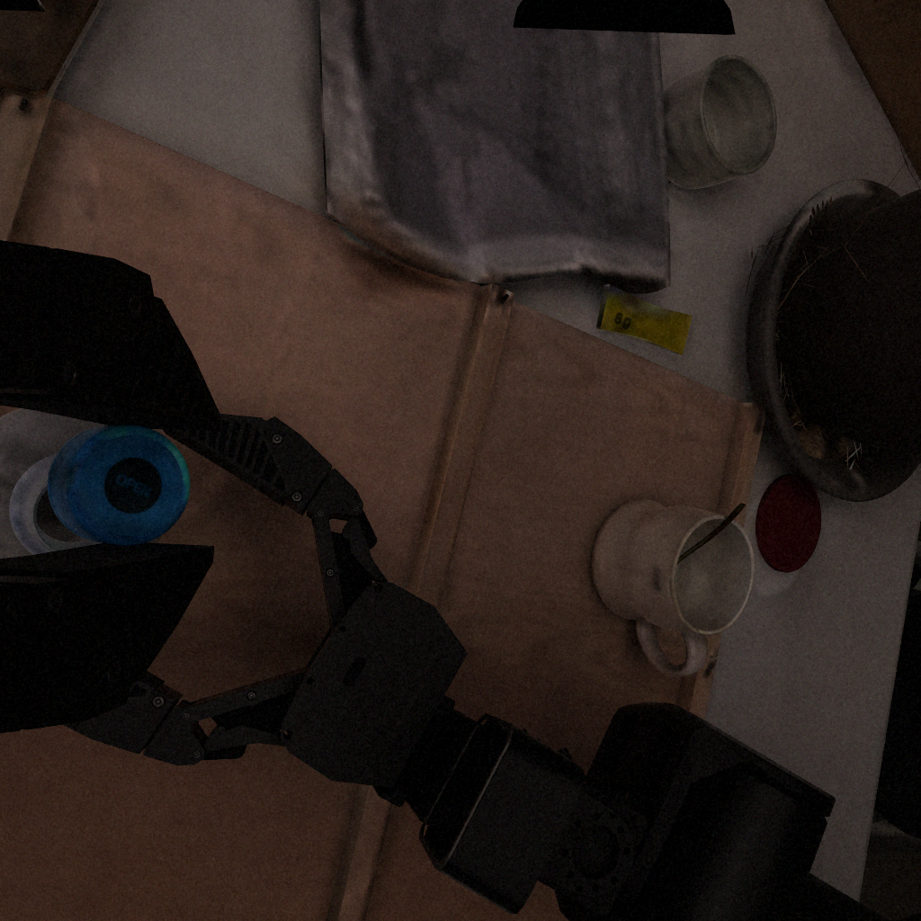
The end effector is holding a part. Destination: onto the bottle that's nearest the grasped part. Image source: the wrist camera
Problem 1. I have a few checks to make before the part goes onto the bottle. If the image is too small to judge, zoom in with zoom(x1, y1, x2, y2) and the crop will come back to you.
zoom(20, 350, 310, 640)
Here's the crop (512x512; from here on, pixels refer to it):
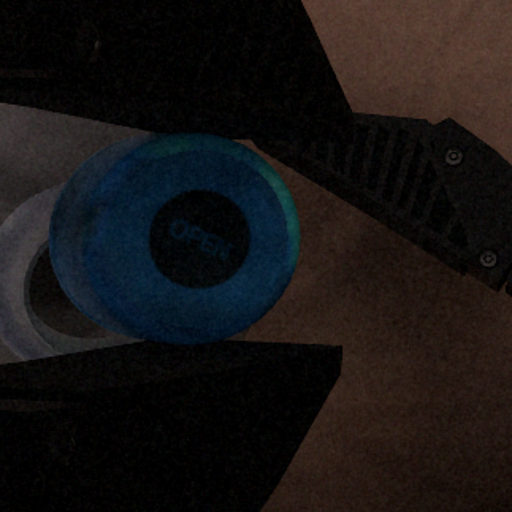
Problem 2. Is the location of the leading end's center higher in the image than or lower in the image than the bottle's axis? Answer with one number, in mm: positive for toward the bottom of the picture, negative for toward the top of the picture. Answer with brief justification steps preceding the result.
Leading end at [160, 236], bottle at [108, 289]
Gap along the axis ≈ 10.9 mm
Pushed straight on, it lands at [151, 231]
Its miss has a component of 55.6 px toward the top of the picture
Scale that way ≈ 6.37 px/mm
Offset = 55.6 / 6.37 = 8.7 mm
Final answer: -8.7
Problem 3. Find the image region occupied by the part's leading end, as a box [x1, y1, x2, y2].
[47, 134, 262, 339]
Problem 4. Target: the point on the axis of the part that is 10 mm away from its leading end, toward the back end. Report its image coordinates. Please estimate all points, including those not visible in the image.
[183, 237]
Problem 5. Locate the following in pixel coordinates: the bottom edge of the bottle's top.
[110, 369]
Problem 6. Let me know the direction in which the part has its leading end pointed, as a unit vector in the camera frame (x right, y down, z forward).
[-0.67, 0.00, 0.74]
